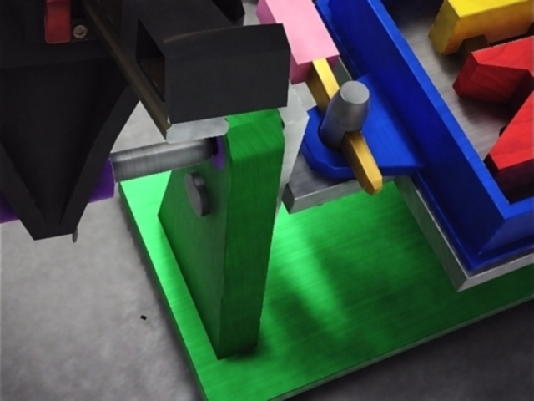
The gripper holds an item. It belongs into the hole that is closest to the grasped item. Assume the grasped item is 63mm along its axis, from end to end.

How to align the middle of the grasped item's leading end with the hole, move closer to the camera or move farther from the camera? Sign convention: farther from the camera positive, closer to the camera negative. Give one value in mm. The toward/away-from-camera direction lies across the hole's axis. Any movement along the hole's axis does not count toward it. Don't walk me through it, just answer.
-1.9

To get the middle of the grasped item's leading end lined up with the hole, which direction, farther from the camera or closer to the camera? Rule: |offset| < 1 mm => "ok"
Closer

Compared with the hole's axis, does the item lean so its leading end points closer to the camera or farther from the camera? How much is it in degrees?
3.9° farther

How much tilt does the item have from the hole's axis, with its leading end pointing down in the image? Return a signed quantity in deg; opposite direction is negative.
4.7

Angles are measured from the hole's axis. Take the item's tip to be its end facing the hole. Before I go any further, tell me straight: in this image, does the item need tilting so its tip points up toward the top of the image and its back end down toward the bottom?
Yes

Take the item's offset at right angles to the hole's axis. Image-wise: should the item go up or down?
Up

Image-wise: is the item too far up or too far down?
Too far down

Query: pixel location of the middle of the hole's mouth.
[211, 138]

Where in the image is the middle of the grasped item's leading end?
[209, 147]

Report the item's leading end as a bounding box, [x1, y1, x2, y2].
[204, 135, 213, 158]

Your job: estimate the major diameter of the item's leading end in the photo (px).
24

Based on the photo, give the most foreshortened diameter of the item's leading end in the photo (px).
8

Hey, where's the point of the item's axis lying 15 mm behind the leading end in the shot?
[157, 158]

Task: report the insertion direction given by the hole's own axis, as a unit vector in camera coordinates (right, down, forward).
[0.90, -0.31, 0.32]

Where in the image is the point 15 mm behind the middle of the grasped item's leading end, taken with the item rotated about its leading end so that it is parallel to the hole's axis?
[157, 163]

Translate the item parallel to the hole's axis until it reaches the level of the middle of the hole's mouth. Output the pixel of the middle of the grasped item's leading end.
[211, 146]

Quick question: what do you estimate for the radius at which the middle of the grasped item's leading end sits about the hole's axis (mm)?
2.8
